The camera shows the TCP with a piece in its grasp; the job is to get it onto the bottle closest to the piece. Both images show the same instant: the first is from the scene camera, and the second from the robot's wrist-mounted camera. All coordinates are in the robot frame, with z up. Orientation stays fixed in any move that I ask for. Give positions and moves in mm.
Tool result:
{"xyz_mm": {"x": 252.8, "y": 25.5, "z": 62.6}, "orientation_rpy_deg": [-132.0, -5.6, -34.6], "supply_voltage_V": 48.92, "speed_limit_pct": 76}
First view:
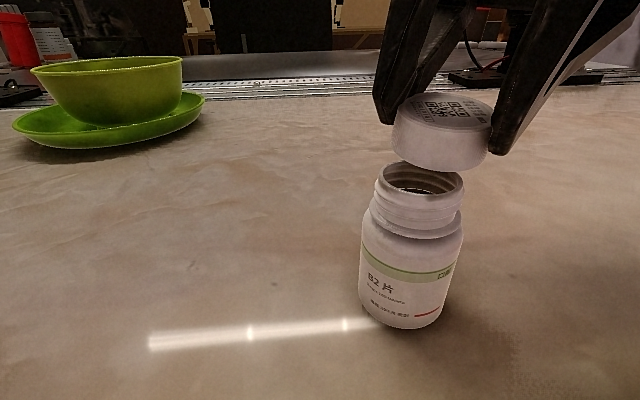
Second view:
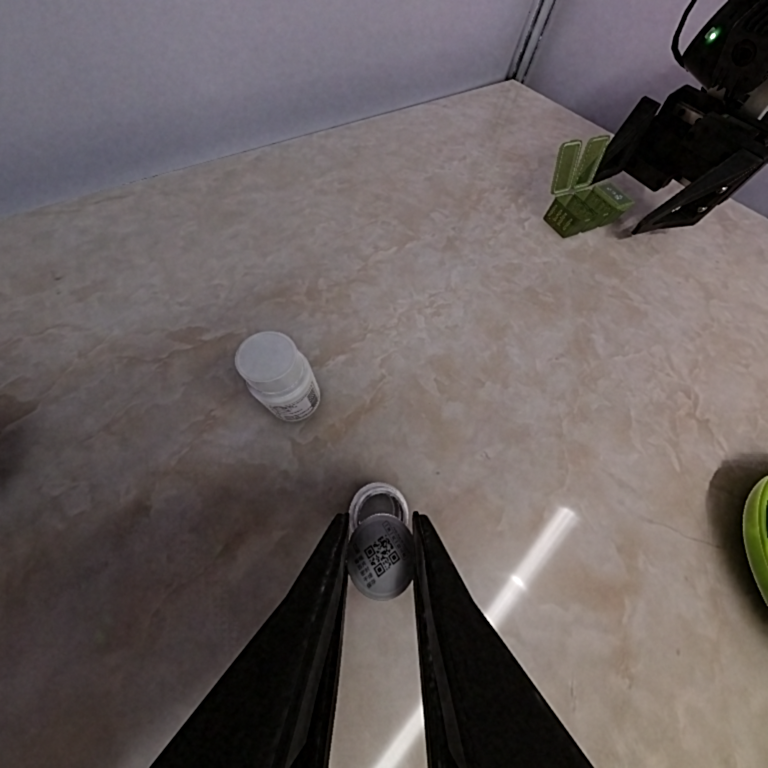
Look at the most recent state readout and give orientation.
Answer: [-132.0, -5.6, -34.6]
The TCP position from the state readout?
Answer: {"x": 252.8, "y": 25.5, "z": 62.6}
